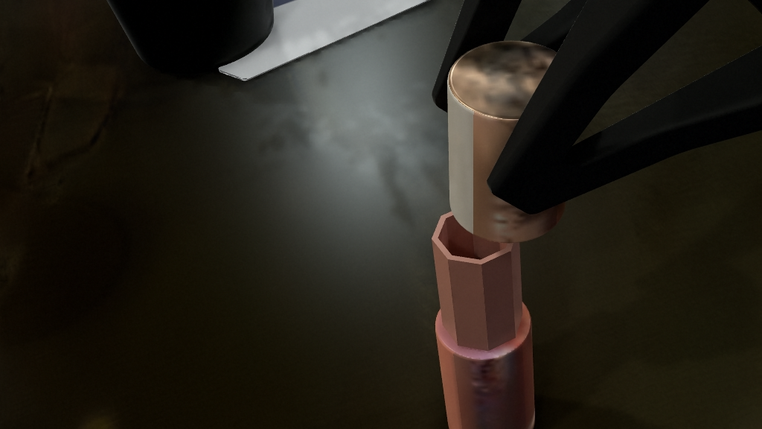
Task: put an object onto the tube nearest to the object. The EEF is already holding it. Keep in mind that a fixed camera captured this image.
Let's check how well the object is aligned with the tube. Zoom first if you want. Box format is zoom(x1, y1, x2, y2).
zoom(330, 0, 650, 320)
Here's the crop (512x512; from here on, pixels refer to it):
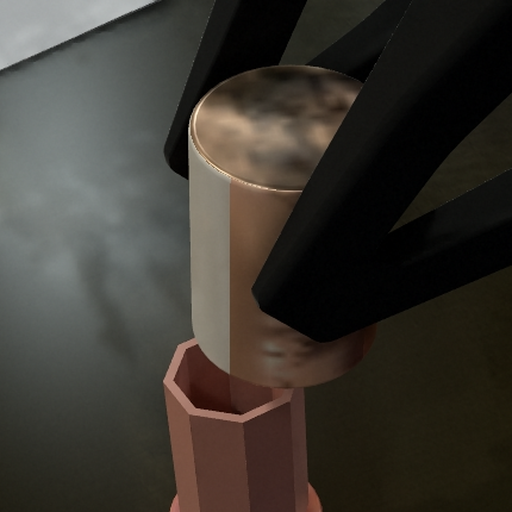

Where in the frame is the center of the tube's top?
(232, 372)

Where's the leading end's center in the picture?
(284, 323)

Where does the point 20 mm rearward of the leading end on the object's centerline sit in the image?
(287, 217)

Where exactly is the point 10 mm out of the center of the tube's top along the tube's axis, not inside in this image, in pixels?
(228, 323)

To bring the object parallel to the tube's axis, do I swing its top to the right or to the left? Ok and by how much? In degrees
4° left

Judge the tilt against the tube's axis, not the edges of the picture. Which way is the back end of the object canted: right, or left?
It's canted right.

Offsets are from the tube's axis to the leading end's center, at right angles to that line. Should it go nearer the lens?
No

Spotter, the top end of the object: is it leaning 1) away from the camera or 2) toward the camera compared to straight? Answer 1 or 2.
2

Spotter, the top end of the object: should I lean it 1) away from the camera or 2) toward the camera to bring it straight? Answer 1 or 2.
1

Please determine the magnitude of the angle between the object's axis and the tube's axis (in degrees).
4
